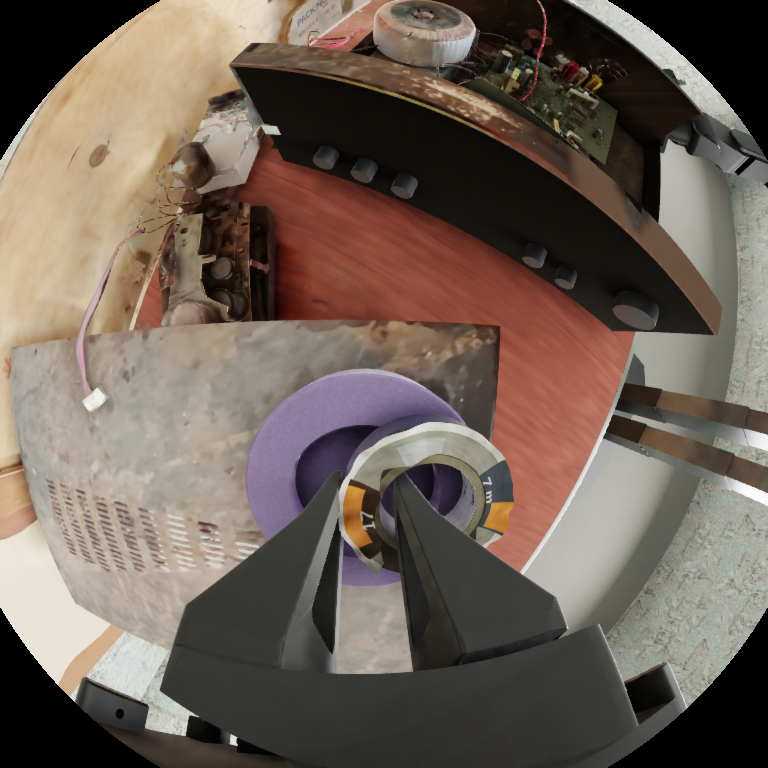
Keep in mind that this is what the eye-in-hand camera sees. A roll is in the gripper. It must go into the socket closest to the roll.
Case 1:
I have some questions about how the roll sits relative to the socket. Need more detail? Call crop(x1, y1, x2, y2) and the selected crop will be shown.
crop(180, 230, 640, 690)
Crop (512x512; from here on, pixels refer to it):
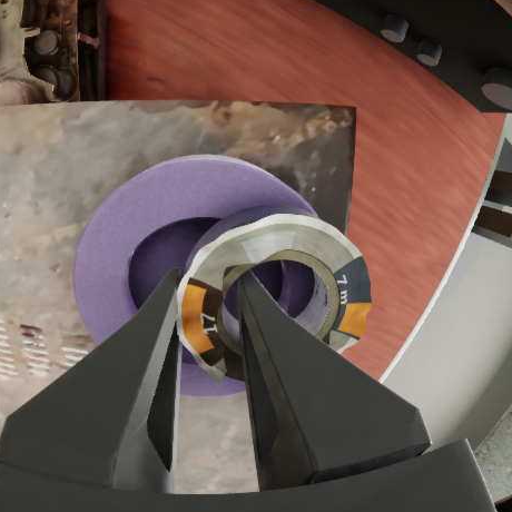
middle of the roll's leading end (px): (268, 287)
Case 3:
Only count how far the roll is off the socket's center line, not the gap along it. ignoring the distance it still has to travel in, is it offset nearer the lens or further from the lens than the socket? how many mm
nearer the lens, 1.9 mm
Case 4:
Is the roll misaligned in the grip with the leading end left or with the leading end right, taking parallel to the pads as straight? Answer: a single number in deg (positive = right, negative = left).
1
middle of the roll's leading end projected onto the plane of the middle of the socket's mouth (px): (267, 284)
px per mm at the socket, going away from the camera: 2.4
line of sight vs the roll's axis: 26 degrees
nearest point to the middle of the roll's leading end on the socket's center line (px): (205, 303)
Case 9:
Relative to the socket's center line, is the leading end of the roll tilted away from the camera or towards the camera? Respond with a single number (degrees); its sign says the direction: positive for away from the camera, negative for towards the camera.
1
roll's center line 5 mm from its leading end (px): (270, 293)
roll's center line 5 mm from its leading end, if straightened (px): (271, 293)
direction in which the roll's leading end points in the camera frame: [-0.04, -0.09, 1.00]
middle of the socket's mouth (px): (205, 299)
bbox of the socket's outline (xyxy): [120, 217, 289, 365]
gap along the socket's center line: 2.9 mm
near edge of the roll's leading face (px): (256, 205)
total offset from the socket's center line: 23.3 mm
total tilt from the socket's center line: 1 degree
